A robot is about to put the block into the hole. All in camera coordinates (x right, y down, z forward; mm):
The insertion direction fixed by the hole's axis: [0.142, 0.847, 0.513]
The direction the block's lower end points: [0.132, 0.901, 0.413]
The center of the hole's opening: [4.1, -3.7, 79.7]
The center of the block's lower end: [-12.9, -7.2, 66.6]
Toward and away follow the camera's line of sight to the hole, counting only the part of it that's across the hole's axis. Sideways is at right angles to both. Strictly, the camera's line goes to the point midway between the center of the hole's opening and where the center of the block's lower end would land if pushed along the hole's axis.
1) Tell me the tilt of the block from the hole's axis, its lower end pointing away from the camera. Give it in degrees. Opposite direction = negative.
-6
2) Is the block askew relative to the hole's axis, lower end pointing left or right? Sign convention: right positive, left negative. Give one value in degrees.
-1
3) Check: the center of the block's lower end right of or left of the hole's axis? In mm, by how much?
left, 16.6 mm
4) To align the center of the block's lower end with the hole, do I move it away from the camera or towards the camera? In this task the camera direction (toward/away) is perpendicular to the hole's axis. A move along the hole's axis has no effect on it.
away
